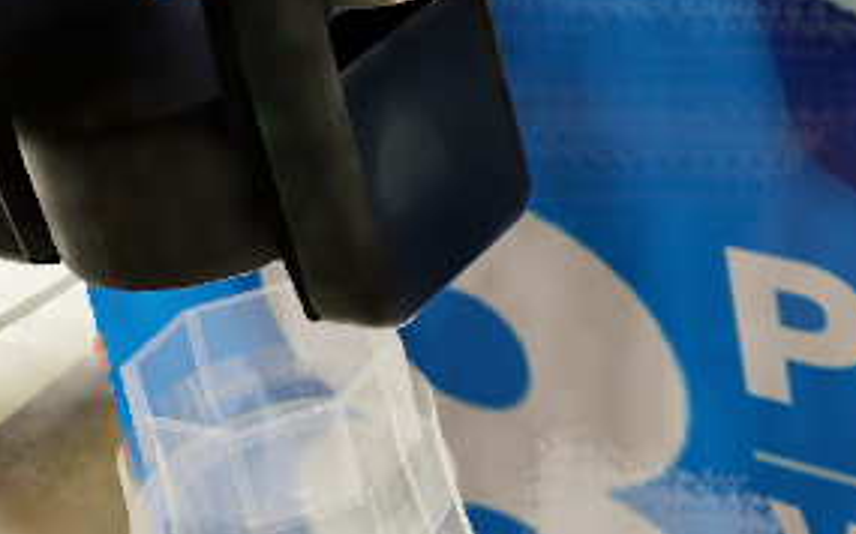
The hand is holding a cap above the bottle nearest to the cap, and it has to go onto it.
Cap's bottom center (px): [240, 189]
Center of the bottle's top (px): [259, 354]
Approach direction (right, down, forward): [0.15, 0.91, 0.39]
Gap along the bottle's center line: 17.4 mm
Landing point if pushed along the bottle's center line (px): [281, 371]
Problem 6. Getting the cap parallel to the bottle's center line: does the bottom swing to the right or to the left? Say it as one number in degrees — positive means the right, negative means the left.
-7
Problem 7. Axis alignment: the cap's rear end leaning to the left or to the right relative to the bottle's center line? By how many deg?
7° left
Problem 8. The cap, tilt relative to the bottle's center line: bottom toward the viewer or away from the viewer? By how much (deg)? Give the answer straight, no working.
2° toward
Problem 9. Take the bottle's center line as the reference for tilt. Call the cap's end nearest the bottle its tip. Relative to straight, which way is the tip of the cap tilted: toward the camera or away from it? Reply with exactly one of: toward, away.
toward
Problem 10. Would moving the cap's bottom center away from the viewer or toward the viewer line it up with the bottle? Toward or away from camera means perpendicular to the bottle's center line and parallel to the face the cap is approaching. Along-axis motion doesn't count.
Away
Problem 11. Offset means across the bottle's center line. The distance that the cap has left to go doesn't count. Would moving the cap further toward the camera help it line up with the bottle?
No
